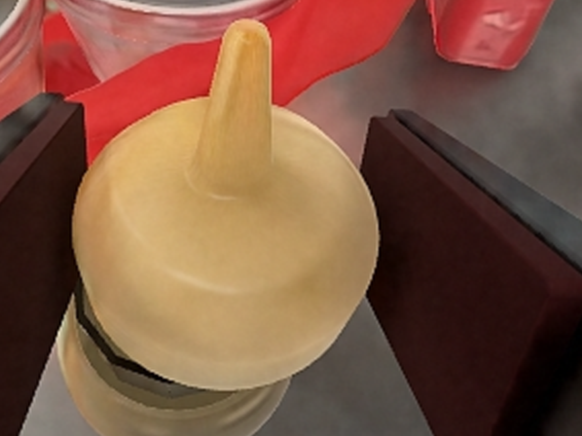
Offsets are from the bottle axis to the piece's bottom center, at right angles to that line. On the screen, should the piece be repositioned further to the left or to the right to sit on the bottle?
It should be repositioned further to the left.
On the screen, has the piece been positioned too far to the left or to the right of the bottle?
It has been positioned too far to the right.
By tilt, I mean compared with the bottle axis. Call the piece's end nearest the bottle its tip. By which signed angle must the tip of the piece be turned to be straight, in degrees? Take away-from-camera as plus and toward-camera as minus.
+6°
